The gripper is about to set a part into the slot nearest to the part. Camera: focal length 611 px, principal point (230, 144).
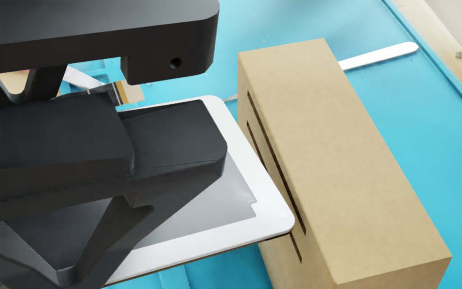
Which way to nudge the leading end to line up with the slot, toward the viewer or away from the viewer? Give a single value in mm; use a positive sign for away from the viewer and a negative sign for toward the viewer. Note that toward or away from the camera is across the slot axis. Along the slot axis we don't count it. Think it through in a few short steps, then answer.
Leading end at (255, 155), slot at (273, 155)
Gap along the axis ≈ 8.1 mm
Pushed straight in, it lands at (275, 151)
Its miss has a component of 3.1 px toward the viewer
Scale that way ≈ 0.61 px/mm
Offset = 3.1 / 0.61 = 5.1 mm
Answer: 5.1
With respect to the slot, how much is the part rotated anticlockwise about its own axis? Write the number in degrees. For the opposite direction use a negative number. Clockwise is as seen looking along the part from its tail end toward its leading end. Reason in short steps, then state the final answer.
Across its leading end, its midline runs from (220, 98) to (297, 223)
Matched to the slot, that would run from (220, 97) to (297, 224)
So it's rolled about 1° anticlockwise
Answer: 1
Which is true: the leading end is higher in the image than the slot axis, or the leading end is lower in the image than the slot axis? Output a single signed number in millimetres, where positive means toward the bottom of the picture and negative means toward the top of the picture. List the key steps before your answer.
Leading end at (255, 155), slot at (273, 155)
Gap along the axis ≈ 8.1 mm
Pushed straight in, it lands at (275, 151)
Its miss has a component of 3.4 px toward the top of the picture
Scale that way ≈ 2.59 px/mm
Offset = 3.4 / 2.59 = 1.3 mm
Answer: -1.3
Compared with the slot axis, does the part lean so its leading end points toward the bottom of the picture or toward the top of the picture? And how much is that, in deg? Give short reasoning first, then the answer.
Leading end at (255, 155)
10 mm back along its center line: (231, 160)
If it were straight, that would be at (230, 160)
The difference has a component of 0.6 px toward the bottom of the picture
At about 2.67 px/mm, that's 0.6 / 2.67 = 0.2 mm
Its tail end leans asin(0.2 / 10) = 1° that way, so its leading end points toward the top of the picture
Answer: up, 1°
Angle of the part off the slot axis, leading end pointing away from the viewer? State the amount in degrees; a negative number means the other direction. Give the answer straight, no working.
12
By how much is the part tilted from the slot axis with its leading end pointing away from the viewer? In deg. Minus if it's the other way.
12
